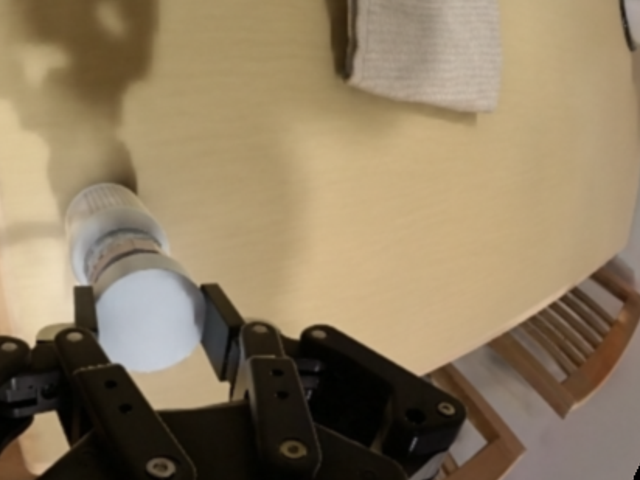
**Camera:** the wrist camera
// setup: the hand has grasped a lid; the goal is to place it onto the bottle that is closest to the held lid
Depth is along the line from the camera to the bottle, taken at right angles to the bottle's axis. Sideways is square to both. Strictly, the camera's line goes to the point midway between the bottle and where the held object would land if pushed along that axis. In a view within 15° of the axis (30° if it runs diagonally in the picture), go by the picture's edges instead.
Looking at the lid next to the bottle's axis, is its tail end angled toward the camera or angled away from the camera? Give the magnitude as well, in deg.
Toward, 5.1°
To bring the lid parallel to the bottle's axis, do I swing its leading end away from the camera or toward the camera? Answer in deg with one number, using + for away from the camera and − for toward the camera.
-5.1
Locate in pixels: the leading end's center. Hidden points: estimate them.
(144, 304)
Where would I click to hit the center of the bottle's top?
(137, 289)
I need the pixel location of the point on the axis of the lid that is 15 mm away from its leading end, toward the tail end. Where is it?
(149, 321)
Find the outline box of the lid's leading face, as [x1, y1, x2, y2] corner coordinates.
[89, 252, 197, 351]
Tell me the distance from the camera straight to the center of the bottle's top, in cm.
19.1 cm
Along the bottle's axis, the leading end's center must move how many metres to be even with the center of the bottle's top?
0.0138 m
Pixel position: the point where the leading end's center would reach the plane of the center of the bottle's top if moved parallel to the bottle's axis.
(137, 289)
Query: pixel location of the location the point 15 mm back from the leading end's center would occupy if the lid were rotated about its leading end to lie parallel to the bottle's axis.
(152, 323)
